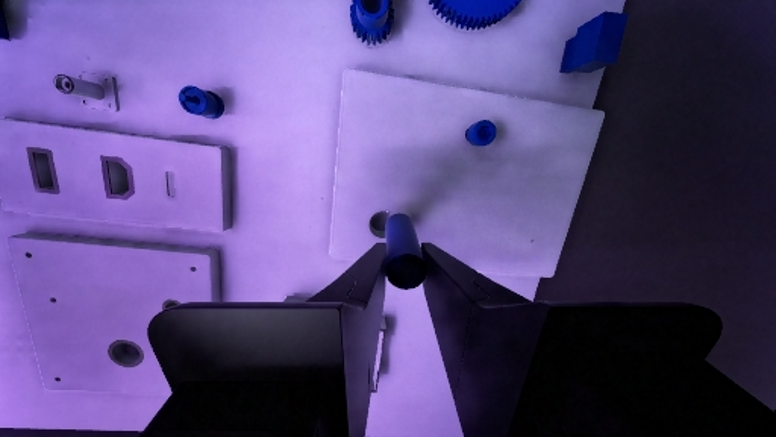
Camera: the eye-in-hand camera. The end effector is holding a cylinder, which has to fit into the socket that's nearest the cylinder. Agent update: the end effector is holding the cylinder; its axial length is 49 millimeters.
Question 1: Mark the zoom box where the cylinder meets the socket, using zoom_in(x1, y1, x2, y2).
zoom_in(320, 180, 480, 340)
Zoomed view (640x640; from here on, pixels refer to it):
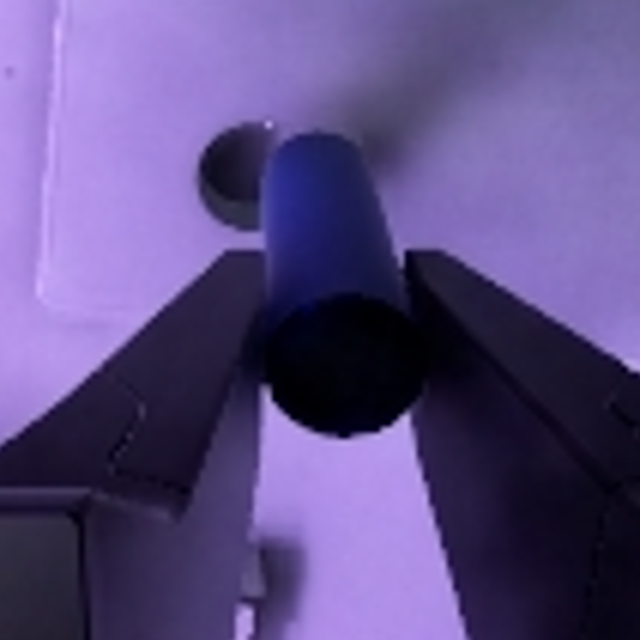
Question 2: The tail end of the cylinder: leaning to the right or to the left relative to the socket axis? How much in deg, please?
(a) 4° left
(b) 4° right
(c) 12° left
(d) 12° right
a
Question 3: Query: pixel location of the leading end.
[317, 182]
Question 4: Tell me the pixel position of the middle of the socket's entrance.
[253, 177]
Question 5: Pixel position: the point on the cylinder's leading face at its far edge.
[331, 231]
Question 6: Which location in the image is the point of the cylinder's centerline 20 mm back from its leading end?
[325, 240]
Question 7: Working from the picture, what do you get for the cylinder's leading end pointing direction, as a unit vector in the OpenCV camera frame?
[-0.01, -0.33, 0.94]
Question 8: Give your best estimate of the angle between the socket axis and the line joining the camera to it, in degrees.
16°
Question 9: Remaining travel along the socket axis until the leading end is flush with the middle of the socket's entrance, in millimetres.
Can't tell exactly at this size: probably 0 to 12 mm. A closer look would settle it.
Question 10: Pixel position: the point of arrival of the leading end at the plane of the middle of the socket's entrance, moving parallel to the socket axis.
[310, 166]
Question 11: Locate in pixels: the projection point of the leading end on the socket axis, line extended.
[255, 194]
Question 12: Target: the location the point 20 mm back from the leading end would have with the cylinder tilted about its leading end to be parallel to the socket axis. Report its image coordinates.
[335, 228]
